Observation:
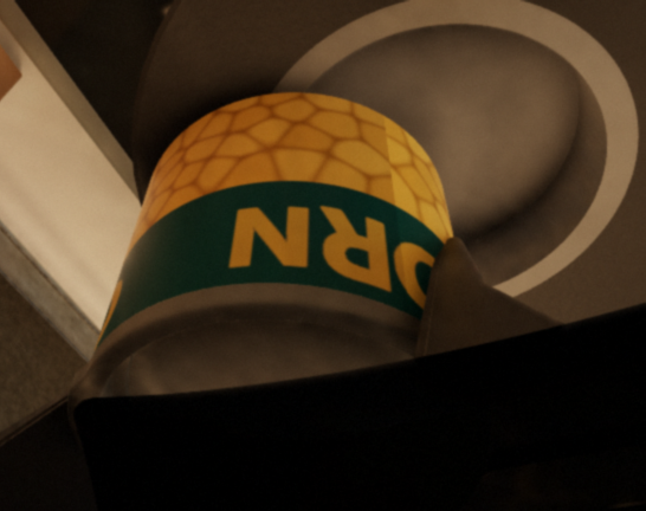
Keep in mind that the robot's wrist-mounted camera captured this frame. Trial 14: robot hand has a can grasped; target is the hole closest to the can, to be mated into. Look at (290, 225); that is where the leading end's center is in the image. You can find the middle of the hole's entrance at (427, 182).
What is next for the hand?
Swing the can's tail end 3° toward the viewer, pivoting on its leading end. Shift the can 29.2 mm to the right and 6.3 mm toward the viewer. Then push it straight in.
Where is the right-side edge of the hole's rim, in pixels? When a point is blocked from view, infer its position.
(605, 168)
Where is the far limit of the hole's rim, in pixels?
(425, 300)
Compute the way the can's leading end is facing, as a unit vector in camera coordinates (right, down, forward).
[0.14, -0.65, 0.74]
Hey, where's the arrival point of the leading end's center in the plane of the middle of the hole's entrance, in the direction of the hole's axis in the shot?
(290, 216)
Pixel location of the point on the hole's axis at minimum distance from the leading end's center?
(429, 191)
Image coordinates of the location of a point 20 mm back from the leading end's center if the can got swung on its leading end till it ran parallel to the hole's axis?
(285, 284)
